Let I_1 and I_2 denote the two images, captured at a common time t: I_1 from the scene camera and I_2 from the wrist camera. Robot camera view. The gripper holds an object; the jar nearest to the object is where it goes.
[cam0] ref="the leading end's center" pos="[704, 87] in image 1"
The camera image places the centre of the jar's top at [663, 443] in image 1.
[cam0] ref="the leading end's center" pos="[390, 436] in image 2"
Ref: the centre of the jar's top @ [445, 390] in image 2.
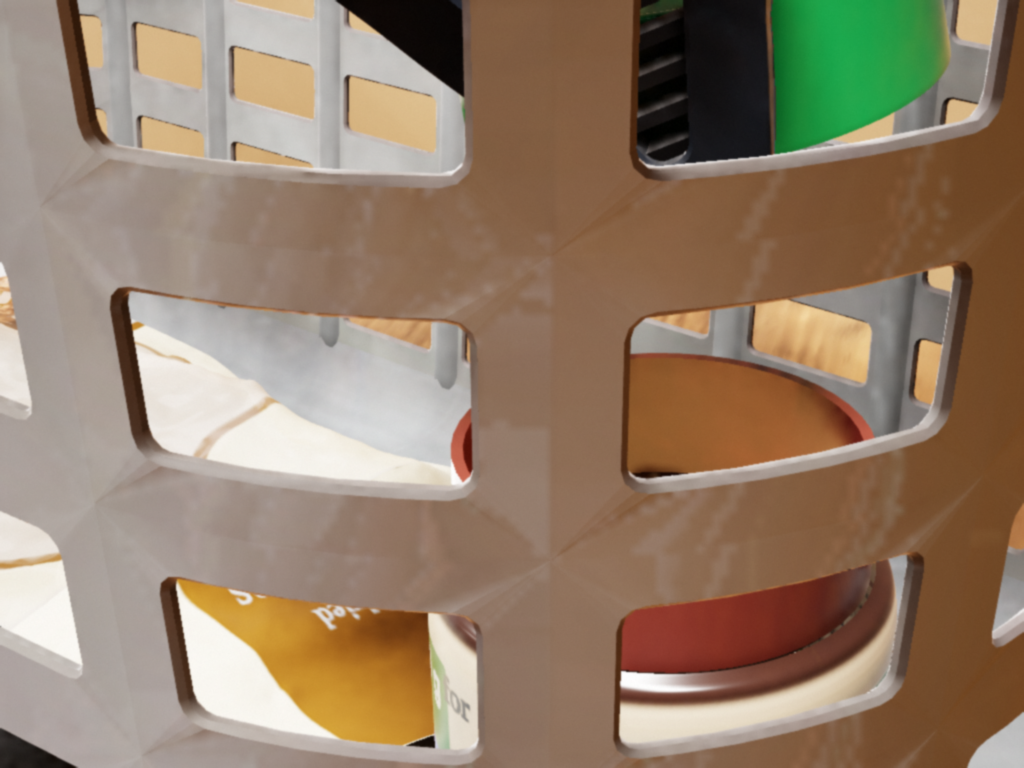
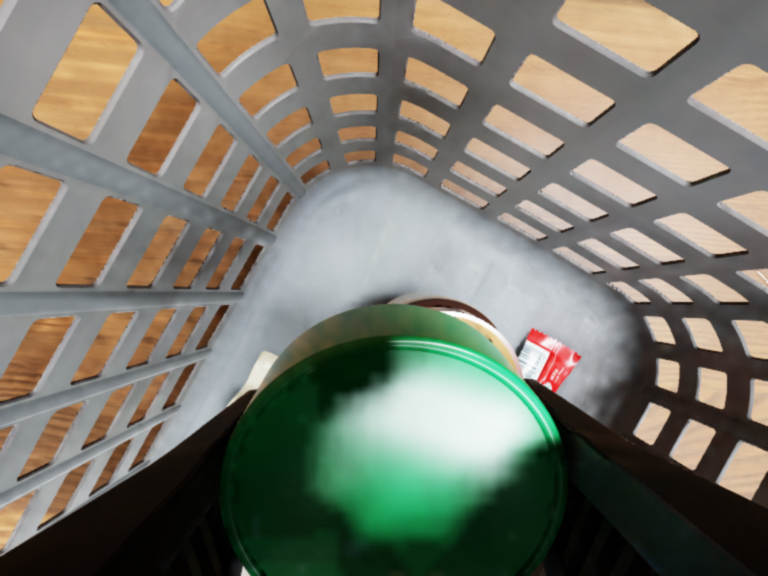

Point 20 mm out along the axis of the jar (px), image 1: [664, 311]
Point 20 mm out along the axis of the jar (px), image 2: [457, 410]
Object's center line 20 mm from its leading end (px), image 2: [396, 501]
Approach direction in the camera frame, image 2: [-0.02, -0.03, 1.00]
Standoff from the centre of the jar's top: 44.4 mm
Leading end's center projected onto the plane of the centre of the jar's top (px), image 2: [386, 382]
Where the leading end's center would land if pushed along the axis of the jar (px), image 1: [699, 376]

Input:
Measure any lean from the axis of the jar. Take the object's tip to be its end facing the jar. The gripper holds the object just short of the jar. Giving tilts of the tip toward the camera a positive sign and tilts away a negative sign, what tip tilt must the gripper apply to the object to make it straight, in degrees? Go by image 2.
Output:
-10°

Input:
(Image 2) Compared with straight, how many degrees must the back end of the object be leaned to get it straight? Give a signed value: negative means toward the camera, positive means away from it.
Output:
-10°

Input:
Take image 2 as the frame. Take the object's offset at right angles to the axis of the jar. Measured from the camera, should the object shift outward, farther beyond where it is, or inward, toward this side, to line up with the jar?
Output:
Outward

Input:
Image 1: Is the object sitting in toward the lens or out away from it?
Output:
out

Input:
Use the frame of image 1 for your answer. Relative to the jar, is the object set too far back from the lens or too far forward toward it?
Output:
Too far back from the lens, 21.4 mm.
